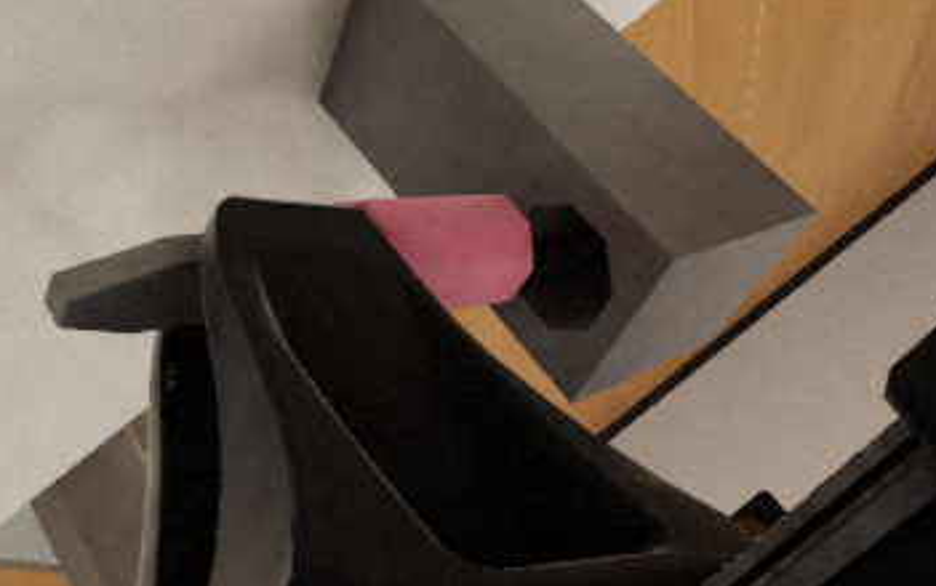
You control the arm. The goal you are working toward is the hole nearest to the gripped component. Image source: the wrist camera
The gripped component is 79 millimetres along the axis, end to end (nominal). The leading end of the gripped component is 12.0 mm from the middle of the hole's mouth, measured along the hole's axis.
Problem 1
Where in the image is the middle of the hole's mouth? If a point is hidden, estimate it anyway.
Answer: (559, 268)
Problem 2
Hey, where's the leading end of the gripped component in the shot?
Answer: (494, 247)
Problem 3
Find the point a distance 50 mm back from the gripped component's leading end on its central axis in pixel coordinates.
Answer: (264, 271)
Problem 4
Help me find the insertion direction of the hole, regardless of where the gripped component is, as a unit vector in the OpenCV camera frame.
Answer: [0.72, -0.22, 0.66]
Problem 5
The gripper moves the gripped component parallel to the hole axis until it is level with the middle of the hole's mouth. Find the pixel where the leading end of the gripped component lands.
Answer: (539, 236)
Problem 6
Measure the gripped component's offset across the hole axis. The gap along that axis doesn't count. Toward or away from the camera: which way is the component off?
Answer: Away from the camera
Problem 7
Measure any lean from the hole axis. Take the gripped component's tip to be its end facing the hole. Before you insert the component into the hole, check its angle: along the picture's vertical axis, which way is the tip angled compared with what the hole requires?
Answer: Down
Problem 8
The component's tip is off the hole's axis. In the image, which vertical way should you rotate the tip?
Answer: Up
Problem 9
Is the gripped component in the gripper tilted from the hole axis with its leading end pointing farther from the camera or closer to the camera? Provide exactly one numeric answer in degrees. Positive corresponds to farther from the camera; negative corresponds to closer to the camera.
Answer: 7
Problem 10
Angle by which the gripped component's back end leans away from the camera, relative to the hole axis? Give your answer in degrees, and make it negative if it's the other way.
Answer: -7
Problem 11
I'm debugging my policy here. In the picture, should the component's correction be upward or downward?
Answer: Downward
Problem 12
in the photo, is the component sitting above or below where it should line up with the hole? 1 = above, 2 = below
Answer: 1
